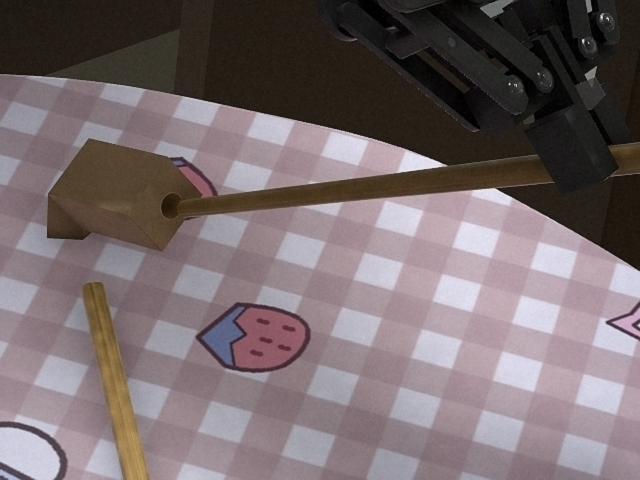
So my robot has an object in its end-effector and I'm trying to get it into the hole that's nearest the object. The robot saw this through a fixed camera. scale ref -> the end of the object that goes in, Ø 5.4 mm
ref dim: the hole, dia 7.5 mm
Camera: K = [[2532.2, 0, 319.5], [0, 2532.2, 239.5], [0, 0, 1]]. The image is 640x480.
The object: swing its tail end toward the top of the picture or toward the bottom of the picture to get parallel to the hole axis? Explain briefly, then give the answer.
Leading end at (181, 209)
50 mm back along its center line: (300, 195)
If it were straight, that would be at (292, 237)
The difference has a component of 42.3 px toward the top of the picture
At about 3.63 px/mm, that's 42.3 / 3.63 = 11.7 mm
Its tail end leans asin(11.7 / 50) = 14° that way, so its leading end points toward the bottom of the picture
Answer: Down
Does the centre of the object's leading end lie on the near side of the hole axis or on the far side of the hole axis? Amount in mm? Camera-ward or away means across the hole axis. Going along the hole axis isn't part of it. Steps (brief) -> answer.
Leading end at (181, 209), hole at (171, 206)
Gap along the axis ≈ 2.7 mm
Pushed straight in, it lands at (176, 207)
Its miss has a component of 4.9 px to the far side
Scale that way ≈ 2.69 px/mm
Offset = 4.9 / 2.69 = 1.8 mm
Answer: 1.8 mm to the far side
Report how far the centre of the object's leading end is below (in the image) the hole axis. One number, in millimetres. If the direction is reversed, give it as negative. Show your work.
Leading end at (181, 209), hole at (171, 206)
Gap along the axis ≈ 2.7 mm
Pushed straight in, it lands at (176, 207)
Its miss has a component of 0.4 px toward the bottom of the picture
Scale that way ≈ 3.44 px/mm
Offset = 0.4 / 3.44 = 0.1 mm
Answer: 0.1
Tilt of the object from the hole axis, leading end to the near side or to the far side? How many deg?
0°
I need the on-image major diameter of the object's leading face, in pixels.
17
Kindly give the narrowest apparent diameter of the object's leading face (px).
13
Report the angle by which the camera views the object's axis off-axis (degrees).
41
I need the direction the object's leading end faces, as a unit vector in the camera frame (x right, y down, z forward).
[-0.69, 0.06, 0.72]
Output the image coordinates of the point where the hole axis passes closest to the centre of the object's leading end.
(177, 207)
